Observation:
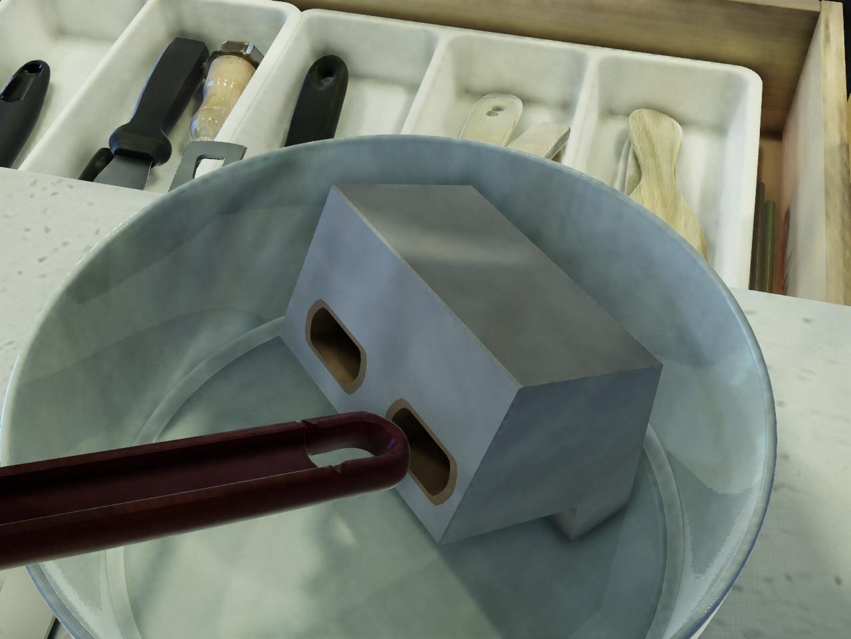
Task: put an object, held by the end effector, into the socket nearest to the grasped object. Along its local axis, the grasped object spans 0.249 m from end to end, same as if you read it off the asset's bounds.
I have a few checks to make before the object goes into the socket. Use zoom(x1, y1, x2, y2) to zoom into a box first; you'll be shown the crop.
zoom(120, 249, 510, 639)
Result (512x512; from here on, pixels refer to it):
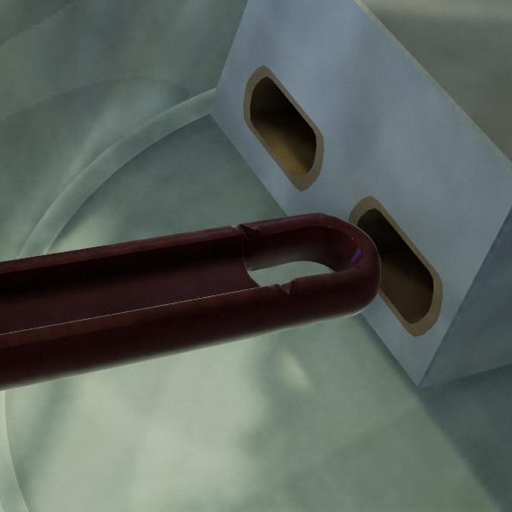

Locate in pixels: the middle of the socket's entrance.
[392, 265]

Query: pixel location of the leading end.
[370, 256]

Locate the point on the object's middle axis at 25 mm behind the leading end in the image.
[245, 279]

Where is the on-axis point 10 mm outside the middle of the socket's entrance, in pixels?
[347, 274]

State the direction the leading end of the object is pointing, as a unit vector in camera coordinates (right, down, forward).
[0.77, -0.07, 0.63]

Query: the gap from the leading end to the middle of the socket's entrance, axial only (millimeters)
7.8 mm

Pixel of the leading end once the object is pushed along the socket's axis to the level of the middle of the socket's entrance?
[405, 250]

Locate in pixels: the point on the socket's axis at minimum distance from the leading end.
[357, 272]

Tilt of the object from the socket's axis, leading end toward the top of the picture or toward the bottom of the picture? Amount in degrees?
0°

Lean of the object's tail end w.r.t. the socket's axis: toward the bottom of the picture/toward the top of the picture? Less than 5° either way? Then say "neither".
neither

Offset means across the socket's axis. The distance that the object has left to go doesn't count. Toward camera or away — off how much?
4.4 mm toward the camera.

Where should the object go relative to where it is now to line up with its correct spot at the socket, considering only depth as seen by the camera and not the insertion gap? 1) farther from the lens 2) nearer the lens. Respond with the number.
1

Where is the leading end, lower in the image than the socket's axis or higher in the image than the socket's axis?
Higher

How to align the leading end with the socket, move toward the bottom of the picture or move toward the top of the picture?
Down

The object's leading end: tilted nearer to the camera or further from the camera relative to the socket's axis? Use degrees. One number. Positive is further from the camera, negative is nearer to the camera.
-1

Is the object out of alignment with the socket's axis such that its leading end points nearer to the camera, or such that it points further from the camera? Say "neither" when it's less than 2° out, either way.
neither
